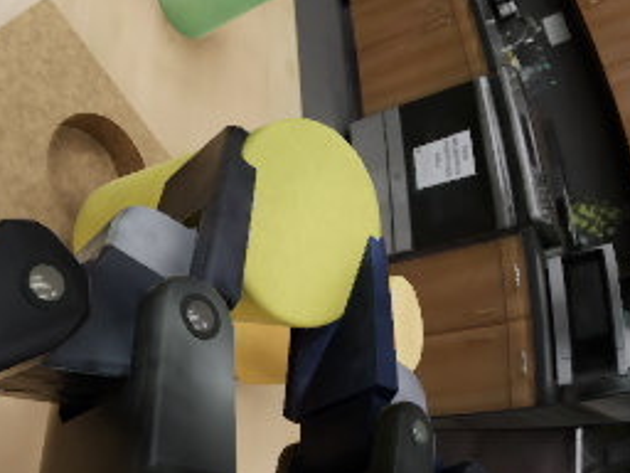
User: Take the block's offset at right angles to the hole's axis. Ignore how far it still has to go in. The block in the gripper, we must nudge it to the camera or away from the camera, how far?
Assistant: Away from the camera, 3.8 mm.
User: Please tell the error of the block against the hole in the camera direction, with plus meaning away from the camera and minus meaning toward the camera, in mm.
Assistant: -3.8 mm
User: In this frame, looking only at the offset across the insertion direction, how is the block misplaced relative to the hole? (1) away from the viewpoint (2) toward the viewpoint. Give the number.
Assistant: 2
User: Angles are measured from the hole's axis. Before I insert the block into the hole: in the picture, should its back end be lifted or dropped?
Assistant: Lifted
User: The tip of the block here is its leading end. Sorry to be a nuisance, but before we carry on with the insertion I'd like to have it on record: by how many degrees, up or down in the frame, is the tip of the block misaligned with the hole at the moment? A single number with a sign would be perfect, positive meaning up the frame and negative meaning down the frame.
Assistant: +2°
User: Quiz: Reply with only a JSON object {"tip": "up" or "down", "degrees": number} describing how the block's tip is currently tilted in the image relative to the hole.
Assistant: {"tip": "up", "degrees": 2}
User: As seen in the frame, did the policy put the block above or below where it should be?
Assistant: Below
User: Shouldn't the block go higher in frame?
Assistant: Yes
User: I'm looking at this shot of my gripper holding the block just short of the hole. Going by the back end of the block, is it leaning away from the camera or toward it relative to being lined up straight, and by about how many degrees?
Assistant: Toward the camera, 18°
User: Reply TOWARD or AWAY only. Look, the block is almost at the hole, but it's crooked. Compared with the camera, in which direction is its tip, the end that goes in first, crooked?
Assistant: AWAY
